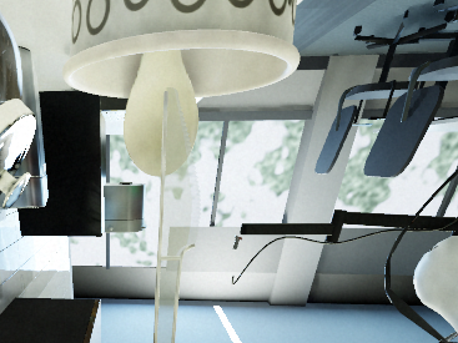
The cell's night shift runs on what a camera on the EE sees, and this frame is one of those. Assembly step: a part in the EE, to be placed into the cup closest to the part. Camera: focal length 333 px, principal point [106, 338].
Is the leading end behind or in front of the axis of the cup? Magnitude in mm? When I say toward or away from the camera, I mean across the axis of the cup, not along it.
Unclear from this view: somewhere between 1 mm in front and 9 mm behind. A closer look or another angle would help.
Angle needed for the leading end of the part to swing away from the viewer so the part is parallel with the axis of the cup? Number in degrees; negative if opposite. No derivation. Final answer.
-12
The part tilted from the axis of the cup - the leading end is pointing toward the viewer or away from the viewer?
away
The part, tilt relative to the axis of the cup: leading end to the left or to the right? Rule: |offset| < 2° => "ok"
ok
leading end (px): [172, 87]
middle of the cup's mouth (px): [173, 80]
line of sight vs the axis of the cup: 80°
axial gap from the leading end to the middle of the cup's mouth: 2 mm
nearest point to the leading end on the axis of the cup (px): [172, 84]
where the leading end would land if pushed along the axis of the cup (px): [172, 82]
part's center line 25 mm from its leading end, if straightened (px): [167, 156]
